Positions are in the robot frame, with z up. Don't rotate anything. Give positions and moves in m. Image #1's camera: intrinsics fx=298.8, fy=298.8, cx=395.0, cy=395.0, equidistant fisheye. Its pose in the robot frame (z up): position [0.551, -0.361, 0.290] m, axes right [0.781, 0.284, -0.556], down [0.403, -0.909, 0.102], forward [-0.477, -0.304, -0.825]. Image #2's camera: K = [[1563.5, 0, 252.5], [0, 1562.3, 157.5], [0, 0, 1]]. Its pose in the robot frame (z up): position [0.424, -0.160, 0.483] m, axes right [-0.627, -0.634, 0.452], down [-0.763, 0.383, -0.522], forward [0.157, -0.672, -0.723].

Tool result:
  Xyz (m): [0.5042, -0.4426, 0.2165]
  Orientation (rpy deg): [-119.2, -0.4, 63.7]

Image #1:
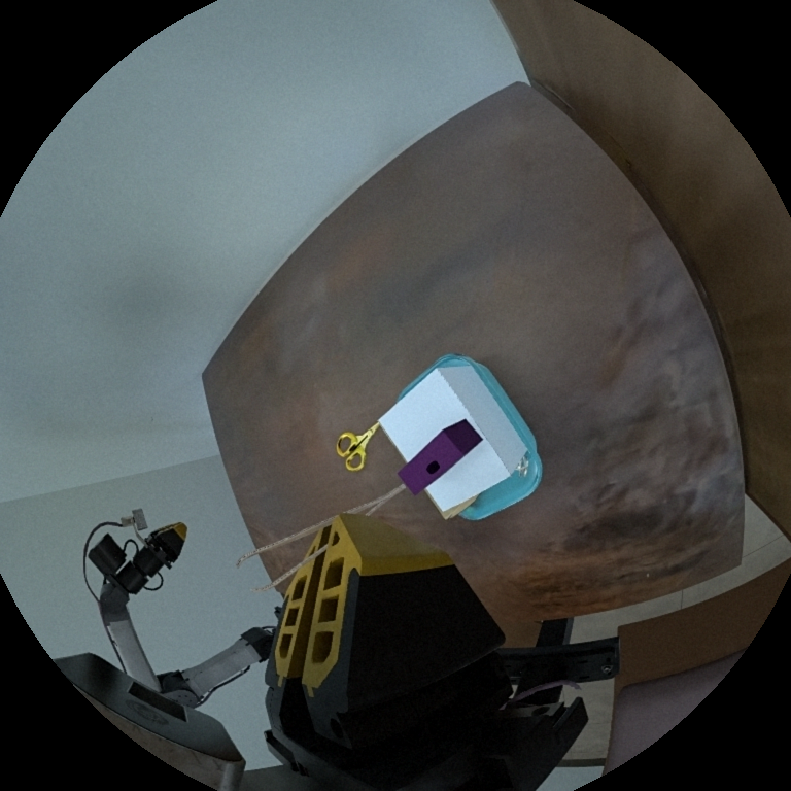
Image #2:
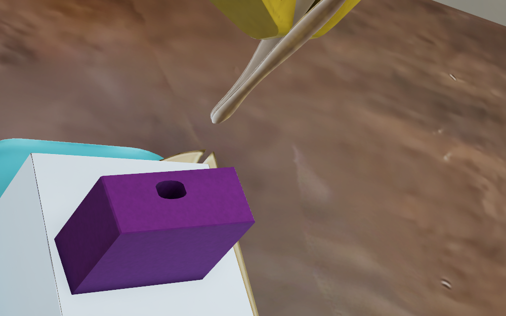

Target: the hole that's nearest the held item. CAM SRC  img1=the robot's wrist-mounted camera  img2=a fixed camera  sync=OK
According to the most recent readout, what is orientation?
[-119.2, -0.4, 63.7]
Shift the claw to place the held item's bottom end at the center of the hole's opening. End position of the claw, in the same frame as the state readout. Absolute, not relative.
[0.5025, -0.4460, 0.1792]
